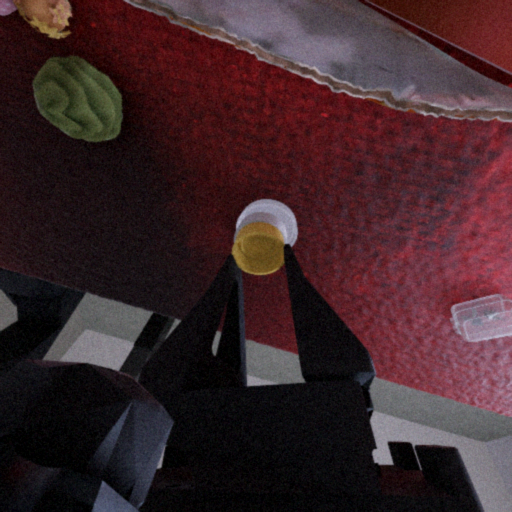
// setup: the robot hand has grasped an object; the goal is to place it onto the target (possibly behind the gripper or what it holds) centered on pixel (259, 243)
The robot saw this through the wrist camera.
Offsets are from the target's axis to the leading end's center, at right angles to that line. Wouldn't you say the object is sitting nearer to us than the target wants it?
Yes

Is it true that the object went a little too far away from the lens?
No

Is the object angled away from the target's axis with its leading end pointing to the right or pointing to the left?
Left

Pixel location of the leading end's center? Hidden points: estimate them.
[259, 241]

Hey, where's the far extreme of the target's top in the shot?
[254, 263]

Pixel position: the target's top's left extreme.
[233, 237]

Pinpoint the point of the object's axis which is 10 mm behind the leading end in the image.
[259, 251]

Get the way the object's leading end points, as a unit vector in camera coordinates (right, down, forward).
[0.05, -0.64, 0.77]

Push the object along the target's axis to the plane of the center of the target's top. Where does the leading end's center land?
[260, 237]

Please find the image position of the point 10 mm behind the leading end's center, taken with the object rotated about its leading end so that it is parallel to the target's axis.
[257, 251]
